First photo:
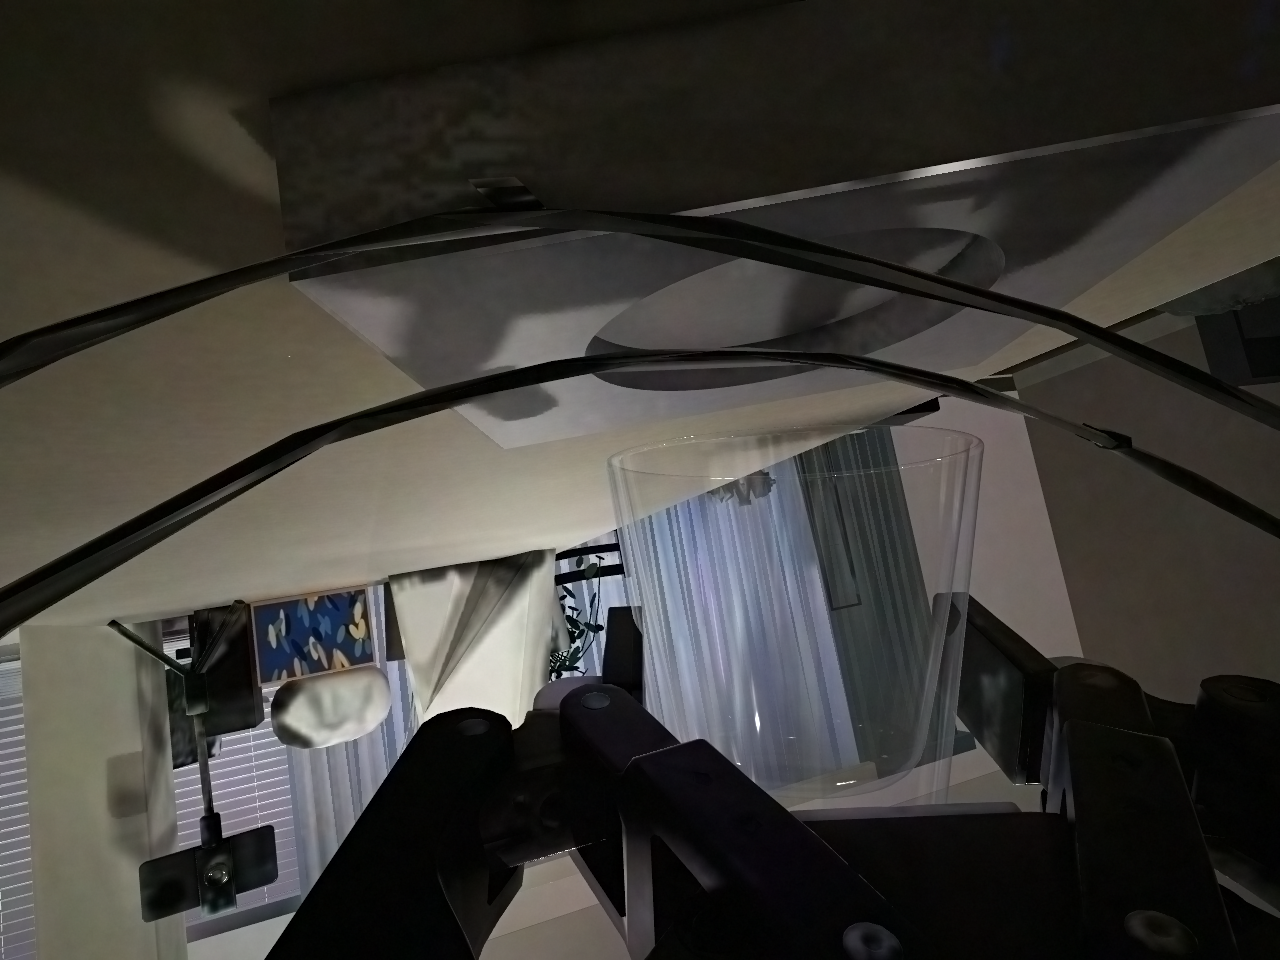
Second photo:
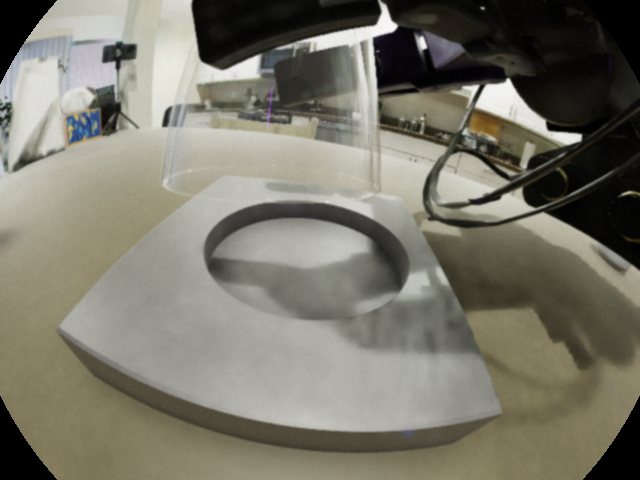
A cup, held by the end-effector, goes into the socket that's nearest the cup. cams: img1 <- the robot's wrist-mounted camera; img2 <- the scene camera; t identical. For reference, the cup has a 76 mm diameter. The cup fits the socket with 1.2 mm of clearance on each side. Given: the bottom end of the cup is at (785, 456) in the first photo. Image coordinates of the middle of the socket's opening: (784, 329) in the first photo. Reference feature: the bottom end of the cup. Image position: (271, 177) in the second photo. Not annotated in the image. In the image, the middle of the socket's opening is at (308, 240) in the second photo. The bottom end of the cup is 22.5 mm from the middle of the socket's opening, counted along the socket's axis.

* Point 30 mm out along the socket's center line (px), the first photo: (816, 480)
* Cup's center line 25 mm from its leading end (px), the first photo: (791, 576)
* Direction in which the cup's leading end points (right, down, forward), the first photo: [-0.03, -0.99, 0.11]
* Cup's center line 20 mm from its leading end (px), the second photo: (275, 120)
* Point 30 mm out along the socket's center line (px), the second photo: (317, 162)
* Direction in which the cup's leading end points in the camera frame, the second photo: [-0.10, 0.92, 0.38]
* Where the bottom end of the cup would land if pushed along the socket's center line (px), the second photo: (269, 232)
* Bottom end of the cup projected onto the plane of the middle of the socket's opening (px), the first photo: (764, 355)
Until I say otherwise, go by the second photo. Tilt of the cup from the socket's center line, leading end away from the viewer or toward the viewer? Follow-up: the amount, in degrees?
9° toward
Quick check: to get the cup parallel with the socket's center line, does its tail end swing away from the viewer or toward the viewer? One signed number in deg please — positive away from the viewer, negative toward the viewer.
-9
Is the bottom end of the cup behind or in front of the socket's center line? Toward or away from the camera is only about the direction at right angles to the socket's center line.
Behind
